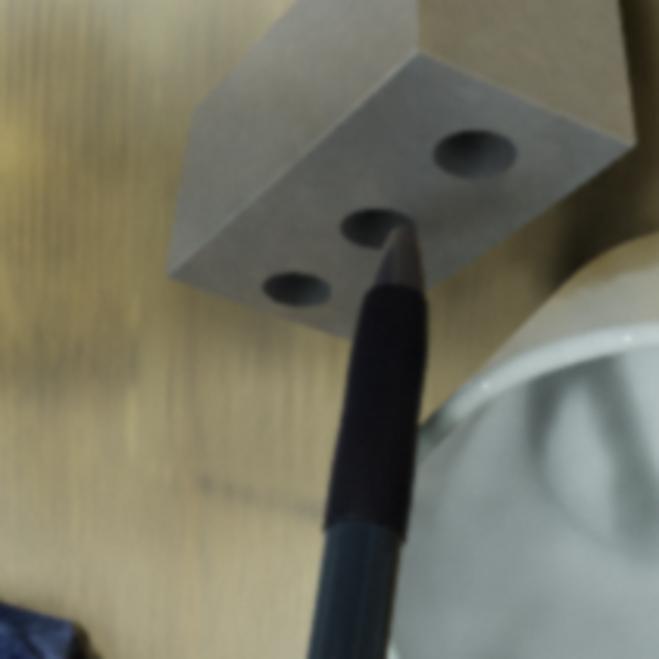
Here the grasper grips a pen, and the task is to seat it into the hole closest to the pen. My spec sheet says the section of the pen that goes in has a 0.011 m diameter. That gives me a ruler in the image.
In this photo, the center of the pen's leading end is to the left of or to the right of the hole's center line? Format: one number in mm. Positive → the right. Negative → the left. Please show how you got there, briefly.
Leading end at (405, 232), hole at (378, 229)
Gap along the axis ≈ 1.3 mm
Pushed straight in, it lands at (405, 225)
Its miss has a component of 26.1 px to the right
Scale that way ≈ 6.41 px/mm
Offset = 26.1 / 6.41 = 4.1 mm
=> 4.1

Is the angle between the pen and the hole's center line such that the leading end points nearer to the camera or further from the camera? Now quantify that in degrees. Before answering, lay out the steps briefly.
If it were straight, the pen would be seen about 58° from end-on
It's seen about 50° from end-on
Its tail end leans 58 - 50 = 8° nearer to the camera, so its leading end points further from the camera
=> 8 deg further
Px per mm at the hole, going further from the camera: 3.3
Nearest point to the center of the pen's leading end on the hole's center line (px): (378, 236)
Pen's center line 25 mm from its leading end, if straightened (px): (400, 376)
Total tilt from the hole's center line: 9 deg
